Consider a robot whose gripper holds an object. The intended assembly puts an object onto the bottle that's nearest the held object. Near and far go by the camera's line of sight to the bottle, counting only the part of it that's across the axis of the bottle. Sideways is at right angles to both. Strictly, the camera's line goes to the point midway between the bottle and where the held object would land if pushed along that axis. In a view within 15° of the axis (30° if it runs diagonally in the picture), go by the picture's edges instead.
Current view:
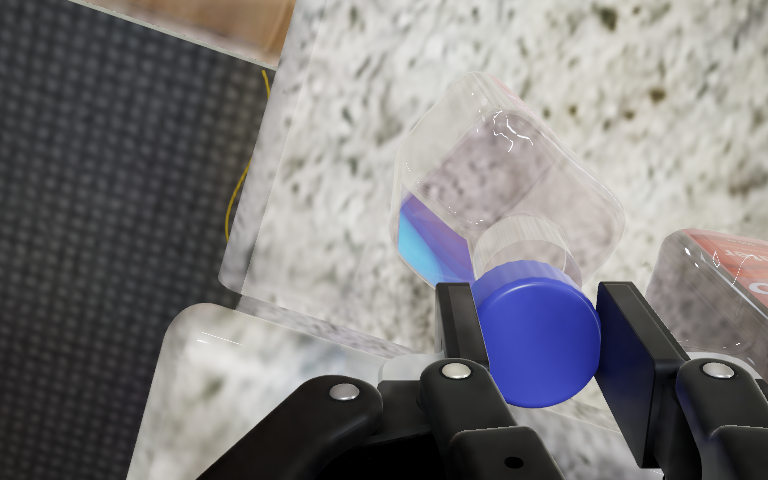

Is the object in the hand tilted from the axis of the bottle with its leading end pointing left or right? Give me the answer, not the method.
Left
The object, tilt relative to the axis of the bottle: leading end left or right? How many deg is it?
4 deg left
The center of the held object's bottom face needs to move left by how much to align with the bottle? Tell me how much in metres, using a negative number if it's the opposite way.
-0.004
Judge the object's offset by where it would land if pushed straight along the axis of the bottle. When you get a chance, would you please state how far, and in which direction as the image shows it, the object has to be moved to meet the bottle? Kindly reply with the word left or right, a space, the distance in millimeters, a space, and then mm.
right 4 mm
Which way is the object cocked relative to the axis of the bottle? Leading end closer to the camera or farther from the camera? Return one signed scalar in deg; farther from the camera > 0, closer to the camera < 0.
6
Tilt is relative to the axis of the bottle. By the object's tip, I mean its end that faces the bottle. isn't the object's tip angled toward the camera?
no
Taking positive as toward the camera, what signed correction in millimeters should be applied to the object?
+3 mm
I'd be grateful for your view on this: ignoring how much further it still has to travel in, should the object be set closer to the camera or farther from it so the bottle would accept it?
closer
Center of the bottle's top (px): [530, 288]
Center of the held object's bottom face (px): [523, 323]
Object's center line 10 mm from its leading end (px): [530, 336]
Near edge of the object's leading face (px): [501, 264]
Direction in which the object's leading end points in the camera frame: [0.01, -0.19, 0.98]
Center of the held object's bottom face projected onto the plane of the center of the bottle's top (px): [516, 303]
